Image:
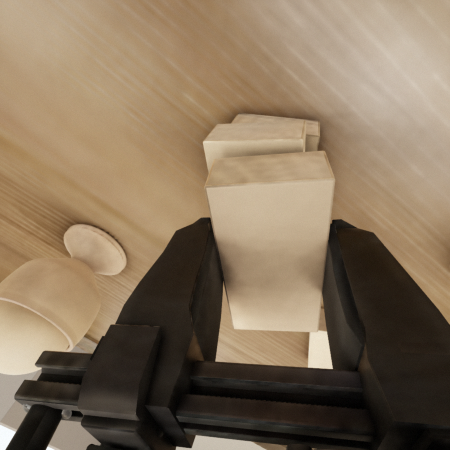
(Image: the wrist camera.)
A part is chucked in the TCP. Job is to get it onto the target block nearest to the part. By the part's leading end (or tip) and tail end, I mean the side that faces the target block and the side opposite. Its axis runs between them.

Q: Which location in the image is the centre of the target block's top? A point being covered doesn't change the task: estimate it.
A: [257, 223]
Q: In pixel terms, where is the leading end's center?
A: [271, 239]
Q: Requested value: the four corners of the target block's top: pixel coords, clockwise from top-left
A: [201, 140], [304, 137], [299, 286], [227, 278]
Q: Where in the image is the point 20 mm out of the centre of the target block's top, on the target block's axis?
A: [245, 265]
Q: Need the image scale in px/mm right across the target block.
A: 2.9
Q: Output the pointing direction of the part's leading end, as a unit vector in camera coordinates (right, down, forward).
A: [0.12, -0.61, 0.78]
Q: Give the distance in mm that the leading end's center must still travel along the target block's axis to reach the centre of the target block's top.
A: 5.5 mm
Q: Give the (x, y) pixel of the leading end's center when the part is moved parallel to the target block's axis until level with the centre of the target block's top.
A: [273, 228]
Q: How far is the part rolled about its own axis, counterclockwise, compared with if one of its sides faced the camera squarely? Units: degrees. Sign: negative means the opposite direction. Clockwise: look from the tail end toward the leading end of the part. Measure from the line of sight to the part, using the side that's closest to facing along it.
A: 1.9
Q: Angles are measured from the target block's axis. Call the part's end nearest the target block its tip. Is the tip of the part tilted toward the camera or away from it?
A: away
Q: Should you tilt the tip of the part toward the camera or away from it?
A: toward
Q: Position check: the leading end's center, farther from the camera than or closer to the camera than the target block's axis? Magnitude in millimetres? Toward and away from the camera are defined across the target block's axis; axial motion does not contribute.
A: Farther, 0.4 mm
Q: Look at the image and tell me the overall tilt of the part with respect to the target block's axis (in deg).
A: 8.1°
